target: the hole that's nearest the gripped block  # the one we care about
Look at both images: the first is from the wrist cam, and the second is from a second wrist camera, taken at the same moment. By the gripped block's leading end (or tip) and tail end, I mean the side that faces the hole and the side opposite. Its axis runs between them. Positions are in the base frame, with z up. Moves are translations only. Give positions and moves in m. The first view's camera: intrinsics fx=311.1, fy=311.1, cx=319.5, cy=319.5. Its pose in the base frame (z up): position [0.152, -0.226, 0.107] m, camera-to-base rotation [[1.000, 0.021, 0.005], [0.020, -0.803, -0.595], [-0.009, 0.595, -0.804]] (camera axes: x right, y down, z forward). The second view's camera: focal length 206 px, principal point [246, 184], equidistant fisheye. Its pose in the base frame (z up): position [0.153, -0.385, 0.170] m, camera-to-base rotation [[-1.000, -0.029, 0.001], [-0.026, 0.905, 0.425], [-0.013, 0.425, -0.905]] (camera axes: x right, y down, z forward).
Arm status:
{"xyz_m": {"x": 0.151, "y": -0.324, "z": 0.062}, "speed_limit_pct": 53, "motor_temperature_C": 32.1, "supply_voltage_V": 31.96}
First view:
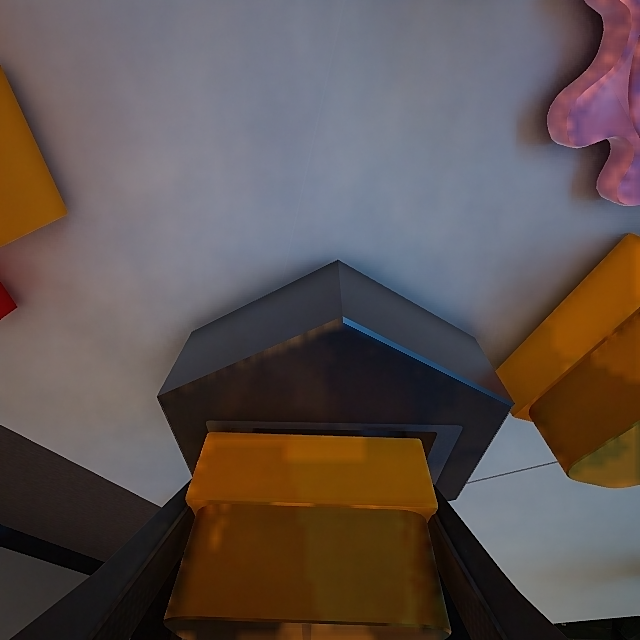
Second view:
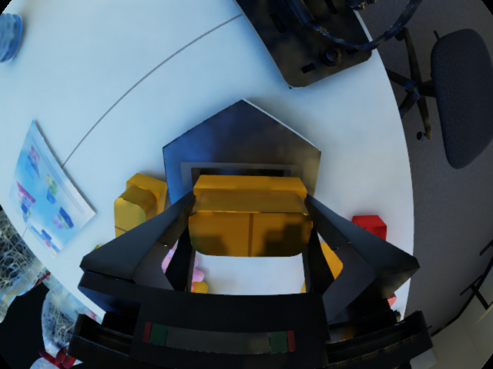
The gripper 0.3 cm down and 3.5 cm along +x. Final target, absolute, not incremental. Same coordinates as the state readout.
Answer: {"x": 0.186, "y": -0.324, "z": 0.059}

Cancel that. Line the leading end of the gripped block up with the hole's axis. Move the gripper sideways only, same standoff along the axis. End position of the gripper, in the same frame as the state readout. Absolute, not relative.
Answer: {"x": 0.157, "y": -0.327, "z": 0.062}
